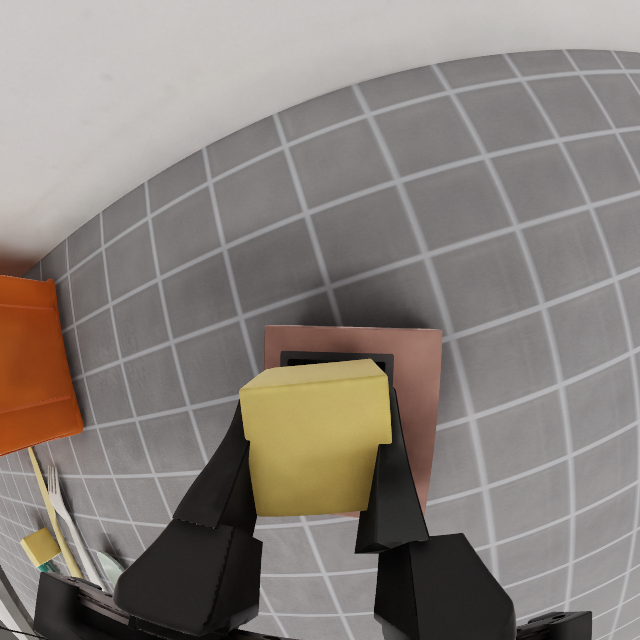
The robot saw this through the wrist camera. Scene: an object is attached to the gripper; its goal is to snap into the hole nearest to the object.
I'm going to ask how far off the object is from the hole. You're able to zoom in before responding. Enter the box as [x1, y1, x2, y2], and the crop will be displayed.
[240, 290, 440, 490]
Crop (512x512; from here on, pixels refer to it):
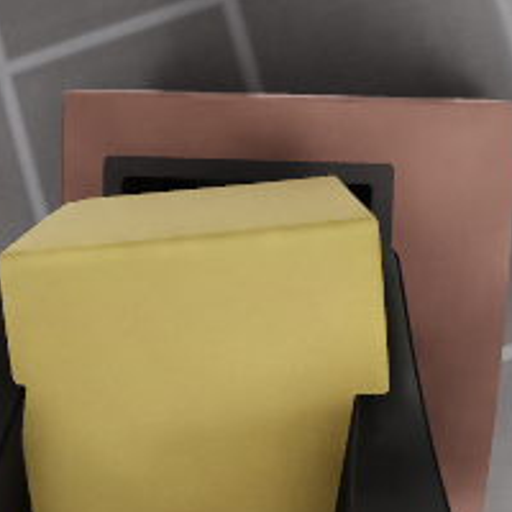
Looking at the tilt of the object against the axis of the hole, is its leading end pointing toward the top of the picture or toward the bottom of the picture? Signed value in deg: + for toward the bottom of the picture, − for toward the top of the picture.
0
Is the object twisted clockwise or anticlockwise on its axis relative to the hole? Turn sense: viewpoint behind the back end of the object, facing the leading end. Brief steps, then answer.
Across its leading end, its midline runs from [81, 326] to [346, 307]
Matched to the hole, that would run from [81, 312] to [346, 321]
So it's rolled about 6° anticlockwise
Answer: anticlockwise
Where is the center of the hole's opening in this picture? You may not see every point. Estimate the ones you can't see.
[239, 305]
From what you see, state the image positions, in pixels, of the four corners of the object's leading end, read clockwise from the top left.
[68, 196], [337, 174], [352, 429], [96, 446]
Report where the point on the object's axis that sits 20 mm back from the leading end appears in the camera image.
[206, 369]
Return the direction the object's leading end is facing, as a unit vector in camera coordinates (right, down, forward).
[0.05, 0.01, 1.00]
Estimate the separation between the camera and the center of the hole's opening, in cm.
12.0 cm
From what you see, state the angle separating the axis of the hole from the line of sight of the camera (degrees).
19
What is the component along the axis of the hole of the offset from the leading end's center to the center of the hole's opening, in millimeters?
8.9
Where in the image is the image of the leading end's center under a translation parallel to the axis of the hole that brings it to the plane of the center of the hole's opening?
[228, 302]
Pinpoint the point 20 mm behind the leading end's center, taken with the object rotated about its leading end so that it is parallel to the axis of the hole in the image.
[168, 365]
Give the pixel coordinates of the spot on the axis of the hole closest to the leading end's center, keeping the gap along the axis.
[224, 322]
